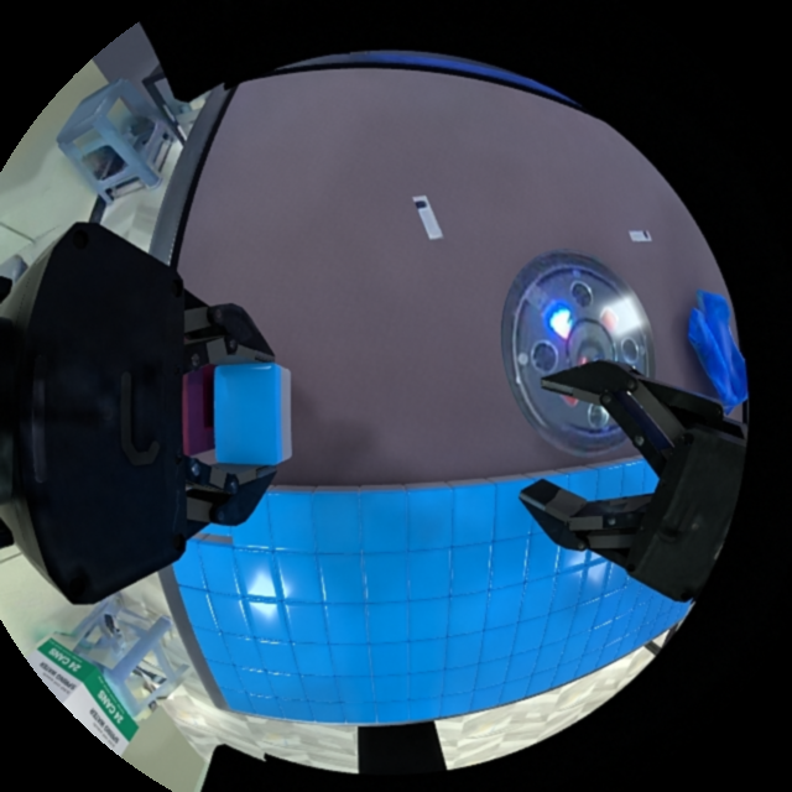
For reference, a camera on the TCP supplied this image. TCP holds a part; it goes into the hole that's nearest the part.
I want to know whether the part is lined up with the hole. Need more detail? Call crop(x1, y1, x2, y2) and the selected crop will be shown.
crop(60, 320, 380, 640)
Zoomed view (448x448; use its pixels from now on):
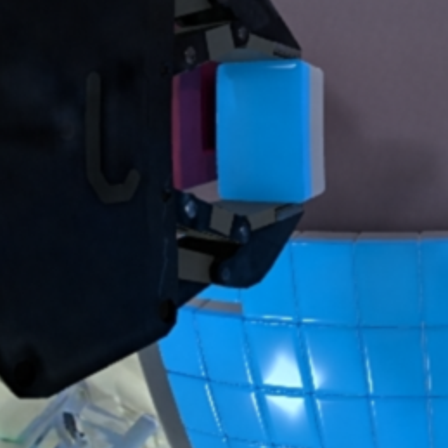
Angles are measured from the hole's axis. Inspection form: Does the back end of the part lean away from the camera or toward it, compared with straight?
The back end leans 3.3° toward the camera.
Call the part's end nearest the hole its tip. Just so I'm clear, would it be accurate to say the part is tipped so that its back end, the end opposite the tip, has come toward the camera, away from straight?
Yes
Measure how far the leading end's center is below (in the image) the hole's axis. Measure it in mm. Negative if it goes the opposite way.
17.5
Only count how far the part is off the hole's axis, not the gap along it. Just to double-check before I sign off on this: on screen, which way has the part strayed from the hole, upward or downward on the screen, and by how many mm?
Downward, 17.5 mm
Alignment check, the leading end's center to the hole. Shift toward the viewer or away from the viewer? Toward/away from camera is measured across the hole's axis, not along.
away
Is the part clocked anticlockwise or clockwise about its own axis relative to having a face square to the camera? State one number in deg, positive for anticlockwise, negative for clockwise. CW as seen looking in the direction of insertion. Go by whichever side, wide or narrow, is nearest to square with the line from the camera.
0.1
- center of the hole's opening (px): (217, 88)
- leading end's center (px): (231, 131)
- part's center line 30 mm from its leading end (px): (298, 131)
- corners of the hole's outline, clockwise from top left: (203, 19), (232, 32), (232, 150), (202, 155)
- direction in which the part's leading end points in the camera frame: [-1.00, 0.02, -0.03]
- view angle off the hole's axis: 62.0 deg
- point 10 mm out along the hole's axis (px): (237, 88)
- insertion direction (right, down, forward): [-1.00, 0.02, -0.09]
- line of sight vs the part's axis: 60.5 deg
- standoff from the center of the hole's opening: 9.3 mm
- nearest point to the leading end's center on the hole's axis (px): (236, 88)
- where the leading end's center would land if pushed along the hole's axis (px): (212, 131)
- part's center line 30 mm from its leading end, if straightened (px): (299, 130)
